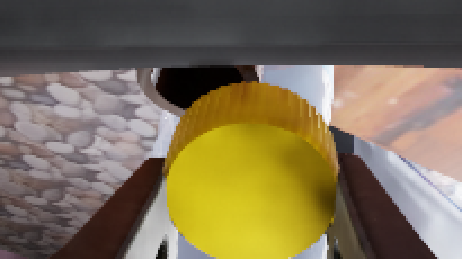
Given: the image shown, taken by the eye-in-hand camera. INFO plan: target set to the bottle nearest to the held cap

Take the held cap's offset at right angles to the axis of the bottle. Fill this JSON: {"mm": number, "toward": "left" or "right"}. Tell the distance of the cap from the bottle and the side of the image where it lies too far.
{"mm": 13, "toward": "right"}
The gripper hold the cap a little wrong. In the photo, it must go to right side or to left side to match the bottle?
Left side
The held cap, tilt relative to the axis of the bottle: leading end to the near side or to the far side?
Far side
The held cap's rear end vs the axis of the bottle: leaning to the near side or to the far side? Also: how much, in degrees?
Near side, 26 degrees
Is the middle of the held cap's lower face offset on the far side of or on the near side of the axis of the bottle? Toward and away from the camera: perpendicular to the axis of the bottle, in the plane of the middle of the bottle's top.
Far side
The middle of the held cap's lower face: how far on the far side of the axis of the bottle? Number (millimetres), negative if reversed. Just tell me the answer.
3
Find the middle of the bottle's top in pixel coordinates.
(198, 83)
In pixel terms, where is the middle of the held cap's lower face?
(251, 156)
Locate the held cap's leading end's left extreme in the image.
(170, 144)
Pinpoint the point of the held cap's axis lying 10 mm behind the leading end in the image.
(250, 185)
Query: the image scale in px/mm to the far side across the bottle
3.2
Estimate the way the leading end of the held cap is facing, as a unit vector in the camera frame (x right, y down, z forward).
[0.09, -0.46, 0.89]
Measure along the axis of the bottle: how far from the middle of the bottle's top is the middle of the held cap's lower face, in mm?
13 mm
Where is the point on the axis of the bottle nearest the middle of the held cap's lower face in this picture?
(187, 137)
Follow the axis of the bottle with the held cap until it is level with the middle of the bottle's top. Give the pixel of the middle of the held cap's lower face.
(258, 101)
